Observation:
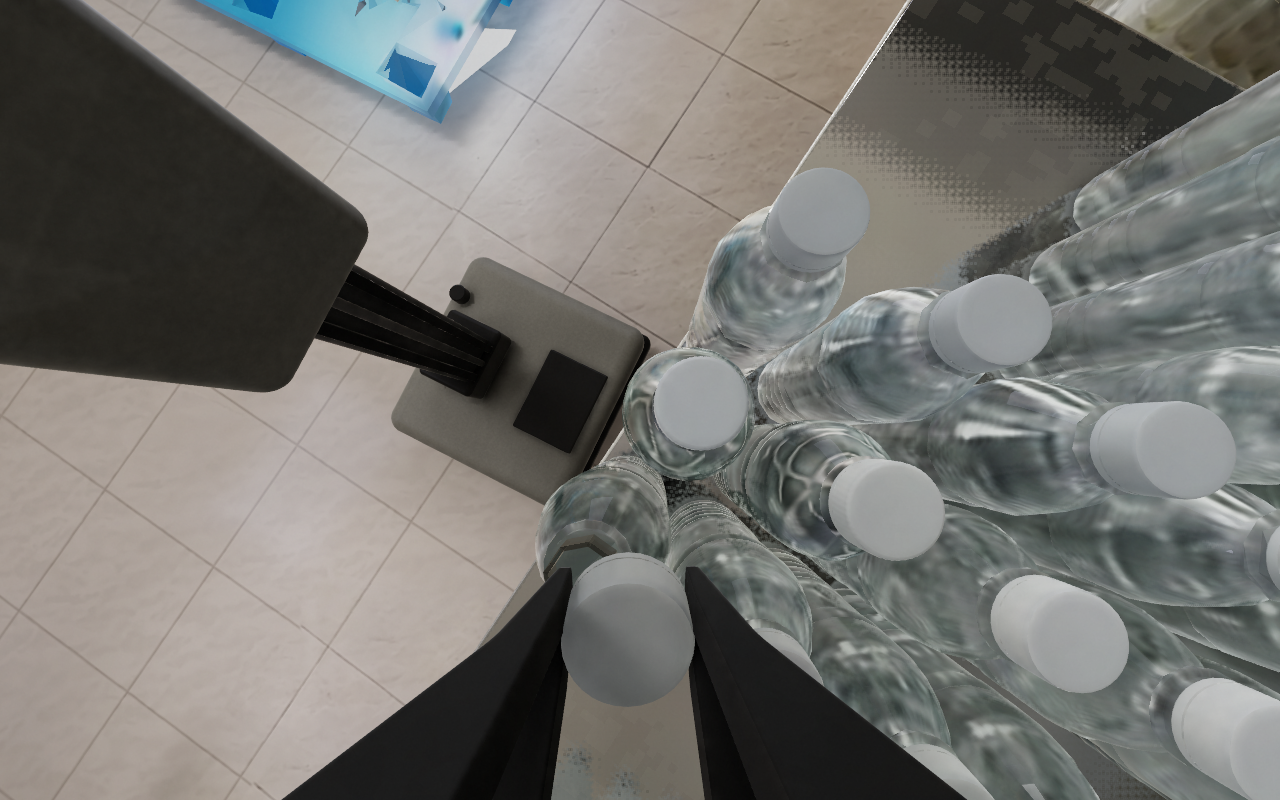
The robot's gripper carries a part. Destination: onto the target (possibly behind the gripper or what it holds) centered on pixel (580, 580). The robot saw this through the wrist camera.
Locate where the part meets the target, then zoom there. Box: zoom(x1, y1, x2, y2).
zoom(510, 470, 770, 730)
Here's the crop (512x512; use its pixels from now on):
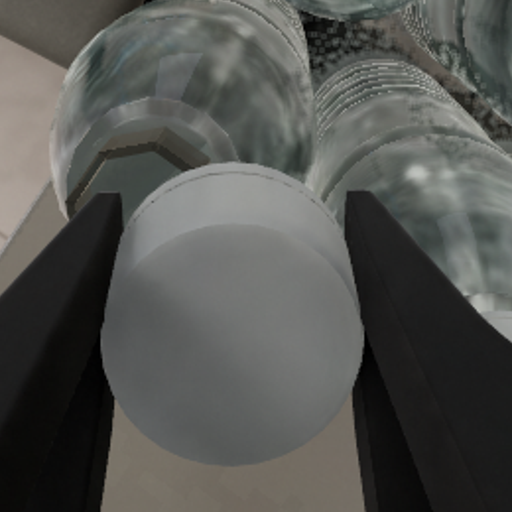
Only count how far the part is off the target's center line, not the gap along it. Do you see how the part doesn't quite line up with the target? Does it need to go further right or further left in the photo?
It needs to go further left.
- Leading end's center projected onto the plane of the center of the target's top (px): (243, 206)
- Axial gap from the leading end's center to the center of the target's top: 27 mm
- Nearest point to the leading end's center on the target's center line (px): (103, 287)
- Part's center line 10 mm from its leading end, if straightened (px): (226, 307)
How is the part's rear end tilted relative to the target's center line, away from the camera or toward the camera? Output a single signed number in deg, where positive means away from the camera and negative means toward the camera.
9
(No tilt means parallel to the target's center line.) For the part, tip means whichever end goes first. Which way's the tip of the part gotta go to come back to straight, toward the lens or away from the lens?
Away
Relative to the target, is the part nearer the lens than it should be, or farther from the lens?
Nearer
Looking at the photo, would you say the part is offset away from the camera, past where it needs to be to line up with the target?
No
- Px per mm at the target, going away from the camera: 6.8
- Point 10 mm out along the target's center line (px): (127, 240)
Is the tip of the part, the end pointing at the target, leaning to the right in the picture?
No
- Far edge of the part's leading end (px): (192, 377)
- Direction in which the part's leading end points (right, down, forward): [-0.03, -0.10, 0.99]
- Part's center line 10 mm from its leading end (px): (232, 324)
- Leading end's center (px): (232, 273)
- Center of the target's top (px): (139, 218)
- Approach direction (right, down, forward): [0.04, 0.08, 1.00]
